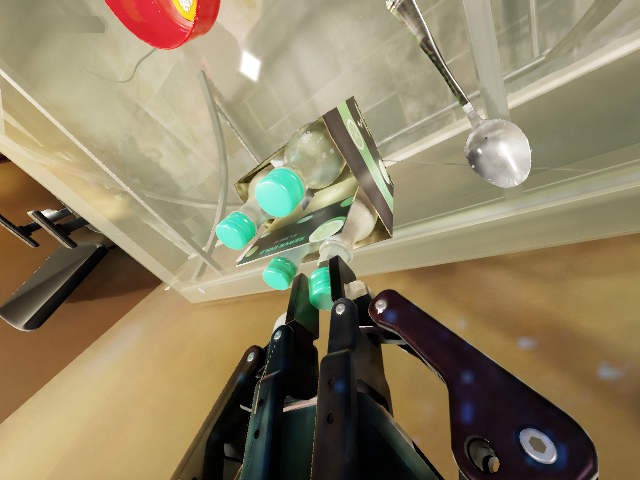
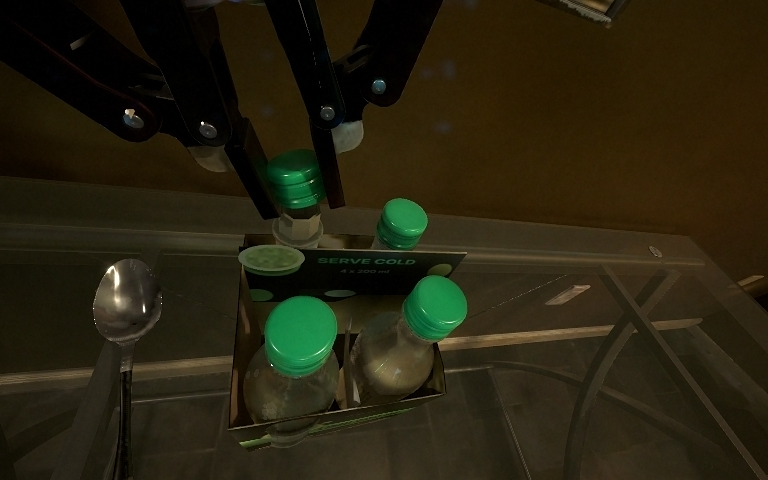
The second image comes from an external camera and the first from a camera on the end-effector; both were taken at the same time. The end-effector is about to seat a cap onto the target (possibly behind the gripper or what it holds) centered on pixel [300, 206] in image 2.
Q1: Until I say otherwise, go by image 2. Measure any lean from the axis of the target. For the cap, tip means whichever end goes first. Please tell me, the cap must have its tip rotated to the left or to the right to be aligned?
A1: To the left.
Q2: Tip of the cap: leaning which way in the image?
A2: Right
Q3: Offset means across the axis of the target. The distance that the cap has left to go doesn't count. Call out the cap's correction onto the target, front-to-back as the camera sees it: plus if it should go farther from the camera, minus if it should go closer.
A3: -2 mm
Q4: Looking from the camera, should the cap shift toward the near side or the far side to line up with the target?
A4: Near side
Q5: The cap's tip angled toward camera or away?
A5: toward
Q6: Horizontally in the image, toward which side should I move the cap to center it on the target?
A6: The left.
